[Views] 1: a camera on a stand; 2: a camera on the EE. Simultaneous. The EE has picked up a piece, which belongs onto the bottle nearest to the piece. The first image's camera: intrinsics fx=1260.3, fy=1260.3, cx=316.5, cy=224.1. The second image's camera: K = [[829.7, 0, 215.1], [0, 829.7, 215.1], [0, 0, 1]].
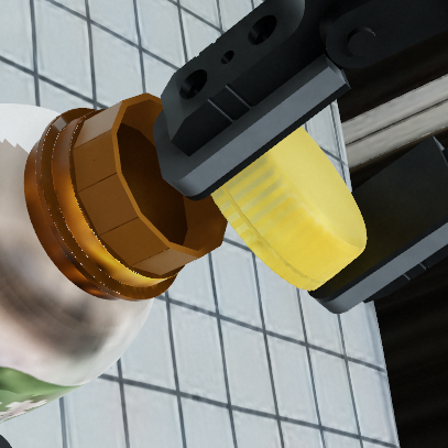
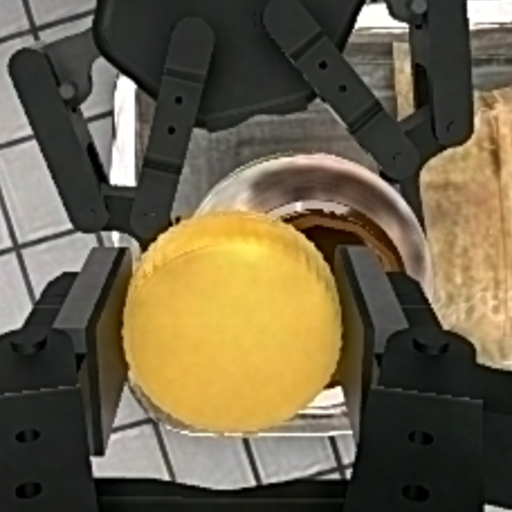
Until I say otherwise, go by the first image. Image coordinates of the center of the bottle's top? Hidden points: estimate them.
(173, 174)

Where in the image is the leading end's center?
(256, 208)

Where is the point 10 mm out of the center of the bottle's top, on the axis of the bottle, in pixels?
(213, 154)

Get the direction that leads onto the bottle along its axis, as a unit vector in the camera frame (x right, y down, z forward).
[-0.81, 0.35, 0.47]

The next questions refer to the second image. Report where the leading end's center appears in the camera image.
(232, 307)

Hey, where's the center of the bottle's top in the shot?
(321, 304)

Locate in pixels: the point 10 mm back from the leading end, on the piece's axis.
(232, 332)

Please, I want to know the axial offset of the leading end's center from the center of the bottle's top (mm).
6.7 mm

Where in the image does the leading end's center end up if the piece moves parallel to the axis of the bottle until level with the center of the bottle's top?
(232, 303)

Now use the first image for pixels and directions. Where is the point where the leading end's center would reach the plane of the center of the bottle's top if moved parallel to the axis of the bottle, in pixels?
(230, 220)

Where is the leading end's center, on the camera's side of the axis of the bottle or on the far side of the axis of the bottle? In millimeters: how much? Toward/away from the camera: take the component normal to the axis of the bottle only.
Far side, 11.5 mm

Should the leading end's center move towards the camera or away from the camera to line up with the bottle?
Towards

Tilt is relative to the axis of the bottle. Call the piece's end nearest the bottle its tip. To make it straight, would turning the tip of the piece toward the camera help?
No

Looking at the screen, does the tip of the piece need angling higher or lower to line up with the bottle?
Higher

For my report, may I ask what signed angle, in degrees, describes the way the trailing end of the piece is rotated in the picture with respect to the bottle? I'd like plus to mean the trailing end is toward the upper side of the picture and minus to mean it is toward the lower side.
+12°
